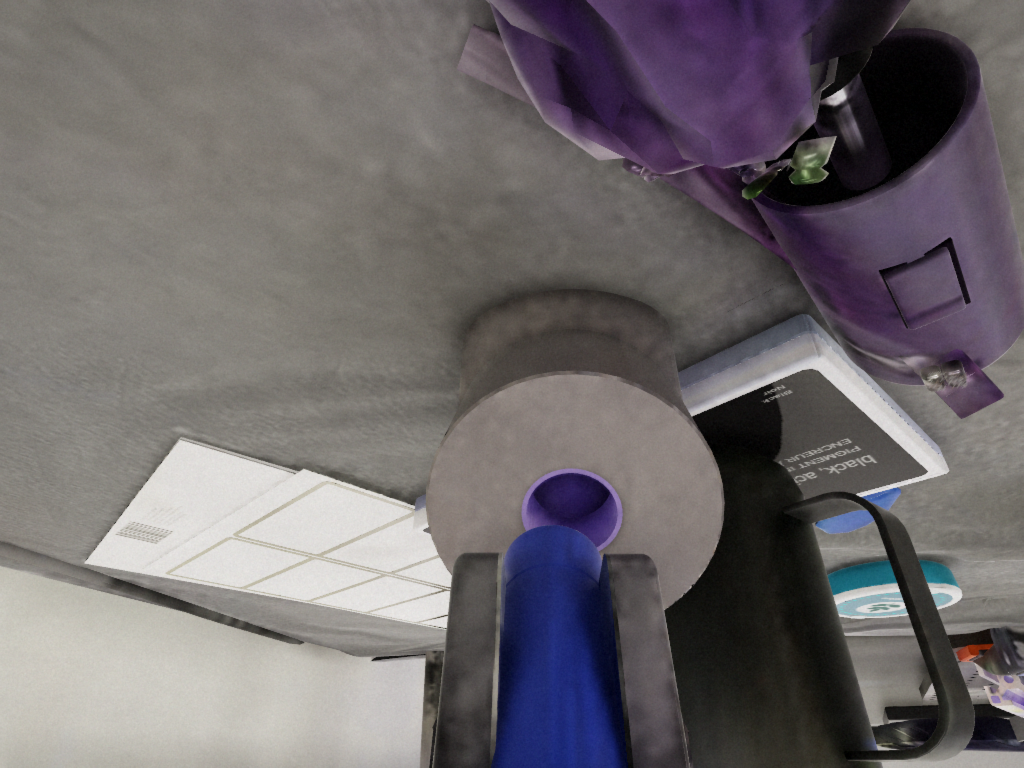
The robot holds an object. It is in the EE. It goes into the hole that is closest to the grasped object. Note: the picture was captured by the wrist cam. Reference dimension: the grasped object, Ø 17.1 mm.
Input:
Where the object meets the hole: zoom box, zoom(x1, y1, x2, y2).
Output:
zoom(300, 198, 870, 768)
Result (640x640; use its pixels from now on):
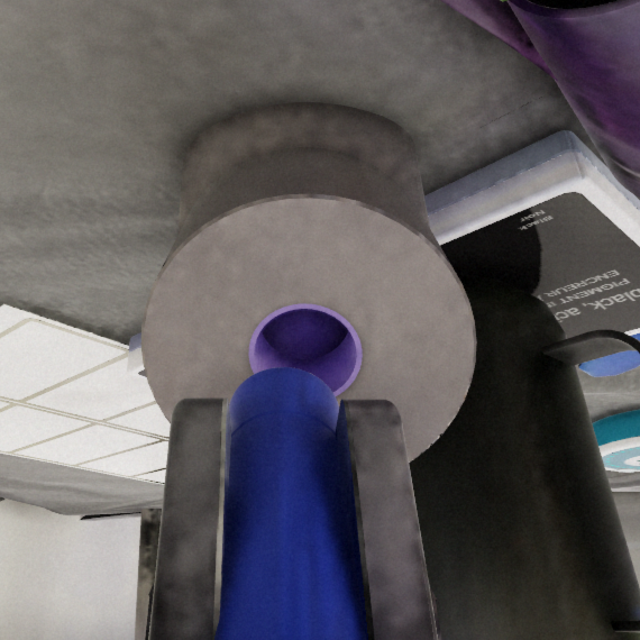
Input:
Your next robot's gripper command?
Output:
Move the object 3.6 mm right and 4.7 mm away from the camera. Then guide it straight in.
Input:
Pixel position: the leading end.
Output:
[283, 415]
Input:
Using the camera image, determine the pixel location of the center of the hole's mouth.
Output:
[305, 355]
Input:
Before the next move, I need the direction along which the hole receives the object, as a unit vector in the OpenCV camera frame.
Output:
[0.08, -0.30, 0.95]
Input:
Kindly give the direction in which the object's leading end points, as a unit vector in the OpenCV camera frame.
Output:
[0.06, -0.30, 0.95]
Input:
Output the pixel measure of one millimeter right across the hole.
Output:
5.2
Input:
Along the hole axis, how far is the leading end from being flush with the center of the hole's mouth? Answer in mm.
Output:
26.3 mm
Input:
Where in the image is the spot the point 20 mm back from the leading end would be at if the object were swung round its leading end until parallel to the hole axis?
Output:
[280, 511]
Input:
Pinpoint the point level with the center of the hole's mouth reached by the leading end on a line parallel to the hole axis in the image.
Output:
[286, 332]
